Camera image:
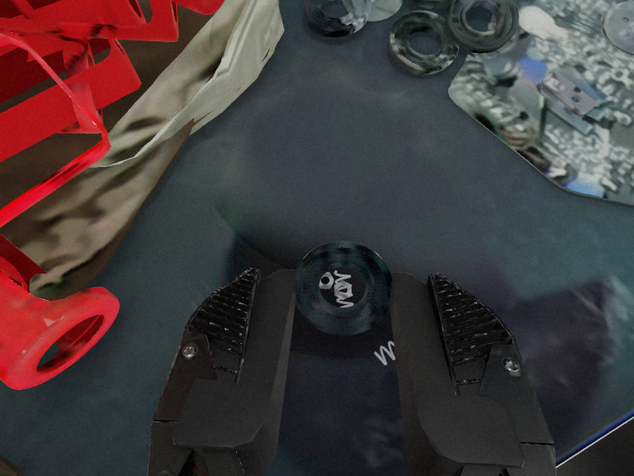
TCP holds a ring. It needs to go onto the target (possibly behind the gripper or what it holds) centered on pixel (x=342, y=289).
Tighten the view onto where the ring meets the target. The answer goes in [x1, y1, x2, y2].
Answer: [270, 220, 410, 360]
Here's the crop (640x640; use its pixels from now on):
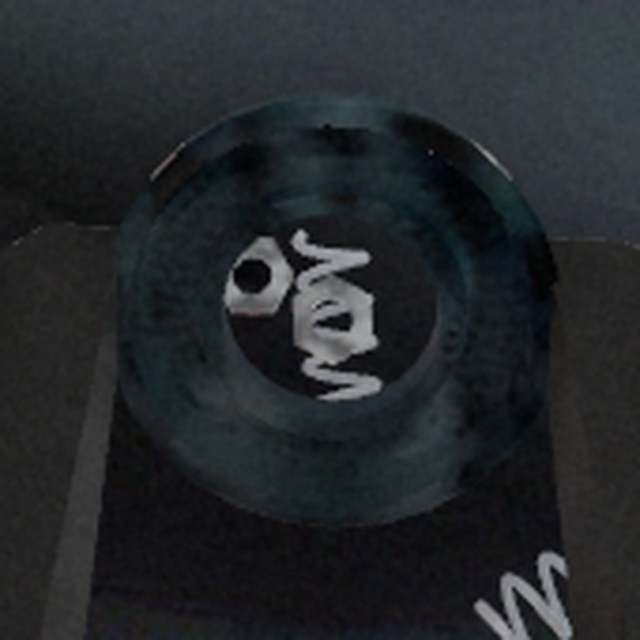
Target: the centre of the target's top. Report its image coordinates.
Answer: (330, 318)
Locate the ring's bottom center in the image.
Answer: (331, 301)
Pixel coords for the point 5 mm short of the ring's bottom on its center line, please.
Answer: (330, 319)
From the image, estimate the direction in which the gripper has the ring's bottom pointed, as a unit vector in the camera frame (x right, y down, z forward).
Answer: [0.09, -0.23, 0.97]
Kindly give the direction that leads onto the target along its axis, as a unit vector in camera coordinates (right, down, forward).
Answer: [0.04, 0.25, 0.97]
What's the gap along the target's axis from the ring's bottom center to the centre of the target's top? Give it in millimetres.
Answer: Can't tell exactly from nearly end-on: about 11 to 31 mm. A look from the side would settle it.
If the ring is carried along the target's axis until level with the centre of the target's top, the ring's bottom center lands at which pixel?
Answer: (327, 316)
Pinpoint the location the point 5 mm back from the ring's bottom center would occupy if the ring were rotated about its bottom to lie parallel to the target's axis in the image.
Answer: (332, 296)
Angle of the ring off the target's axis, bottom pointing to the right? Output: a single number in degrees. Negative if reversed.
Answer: 3
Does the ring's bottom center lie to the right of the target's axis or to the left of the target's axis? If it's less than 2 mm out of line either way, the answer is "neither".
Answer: neither
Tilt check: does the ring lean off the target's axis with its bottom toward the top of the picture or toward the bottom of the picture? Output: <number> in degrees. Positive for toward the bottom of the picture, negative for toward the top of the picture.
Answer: -28
